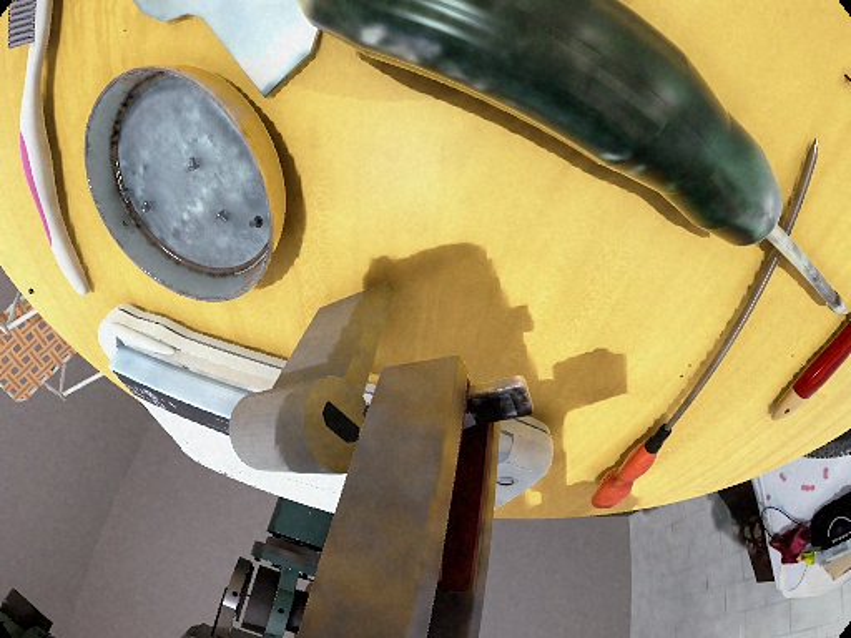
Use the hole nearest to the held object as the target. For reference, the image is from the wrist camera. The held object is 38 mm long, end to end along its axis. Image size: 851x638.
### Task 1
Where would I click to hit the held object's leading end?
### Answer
[373, 422]

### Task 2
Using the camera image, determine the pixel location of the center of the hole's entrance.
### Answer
[341, 424]

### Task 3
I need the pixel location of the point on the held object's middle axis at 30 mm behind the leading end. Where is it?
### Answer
[495, 403]

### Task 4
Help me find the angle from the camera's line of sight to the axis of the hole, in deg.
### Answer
47°

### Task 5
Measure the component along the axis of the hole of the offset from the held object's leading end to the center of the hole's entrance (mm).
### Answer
7 mm

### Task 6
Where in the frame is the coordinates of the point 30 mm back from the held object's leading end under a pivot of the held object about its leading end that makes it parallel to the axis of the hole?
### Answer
[491, 404]

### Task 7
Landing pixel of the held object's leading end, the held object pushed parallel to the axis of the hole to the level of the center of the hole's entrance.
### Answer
[352, 424]

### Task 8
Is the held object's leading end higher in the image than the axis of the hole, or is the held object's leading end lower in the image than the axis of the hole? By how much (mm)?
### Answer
0 mm

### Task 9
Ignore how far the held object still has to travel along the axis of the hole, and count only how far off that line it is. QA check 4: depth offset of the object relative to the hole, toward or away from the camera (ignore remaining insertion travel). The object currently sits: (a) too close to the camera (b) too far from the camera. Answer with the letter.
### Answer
b

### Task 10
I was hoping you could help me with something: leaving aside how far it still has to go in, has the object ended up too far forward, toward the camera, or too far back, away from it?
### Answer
back

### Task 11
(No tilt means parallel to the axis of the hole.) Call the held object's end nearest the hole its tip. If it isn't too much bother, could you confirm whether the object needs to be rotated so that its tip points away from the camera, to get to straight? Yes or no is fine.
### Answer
Yes
